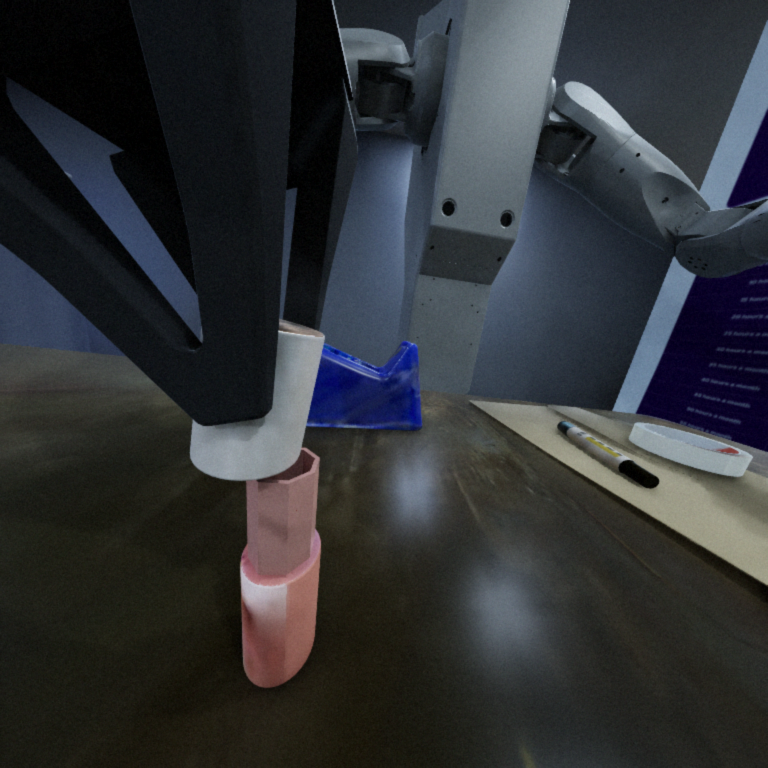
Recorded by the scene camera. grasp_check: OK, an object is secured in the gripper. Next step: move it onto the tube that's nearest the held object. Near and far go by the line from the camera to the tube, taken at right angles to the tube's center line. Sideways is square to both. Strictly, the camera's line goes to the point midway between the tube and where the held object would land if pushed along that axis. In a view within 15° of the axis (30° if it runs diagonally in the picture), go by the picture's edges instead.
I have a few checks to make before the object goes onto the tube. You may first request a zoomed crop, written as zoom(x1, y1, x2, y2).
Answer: zoom(90, 320, 350, 580)
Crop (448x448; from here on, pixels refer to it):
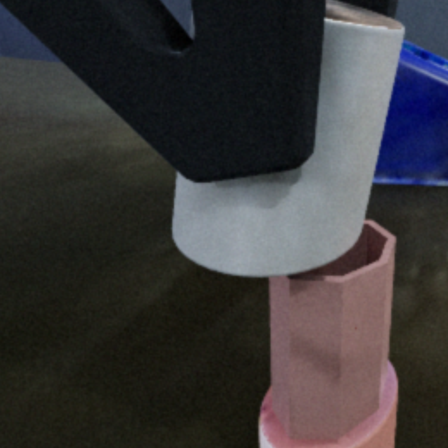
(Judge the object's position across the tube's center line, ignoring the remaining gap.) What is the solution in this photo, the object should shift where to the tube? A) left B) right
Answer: B
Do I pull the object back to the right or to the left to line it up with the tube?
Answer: right
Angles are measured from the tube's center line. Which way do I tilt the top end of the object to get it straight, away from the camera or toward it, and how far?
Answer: Away from the camera, 4.1 degrees
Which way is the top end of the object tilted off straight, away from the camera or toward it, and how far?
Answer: Toward the camera, 4.1 degrees
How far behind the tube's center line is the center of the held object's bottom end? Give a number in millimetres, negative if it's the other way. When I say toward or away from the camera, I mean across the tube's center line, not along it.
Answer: -2.5
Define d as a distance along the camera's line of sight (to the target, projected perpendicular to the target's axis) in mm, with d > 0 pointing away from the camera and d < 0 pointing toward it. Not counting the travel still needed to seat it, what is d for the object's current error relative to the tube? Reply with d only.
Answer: -2.5
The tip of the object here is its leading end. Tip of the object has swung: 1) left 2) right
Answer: 1
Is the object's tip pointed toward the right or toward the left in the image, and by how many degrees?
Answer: Toward the left, 7.8°
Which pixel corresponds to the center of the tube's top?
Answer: (336, 246)
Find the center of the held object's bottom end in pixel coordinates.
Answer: (276, 224)
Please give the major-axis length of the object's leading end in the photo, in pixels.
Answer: 189
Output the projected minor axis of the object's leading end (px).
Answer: 94
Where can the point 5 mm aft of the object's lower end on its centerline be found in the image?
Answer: (281, 196)
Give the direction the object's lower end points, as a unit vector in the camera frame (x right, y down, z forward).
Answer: [-0.27, 0.93, 0.23]
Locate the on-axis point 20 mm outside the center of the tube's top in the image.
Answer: (339, 140)
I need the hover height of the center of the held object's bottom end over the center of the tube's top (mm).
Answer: 6.9
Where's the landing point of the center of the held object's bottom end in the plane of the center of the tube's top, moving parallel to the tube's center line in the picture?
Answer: (277, 262)
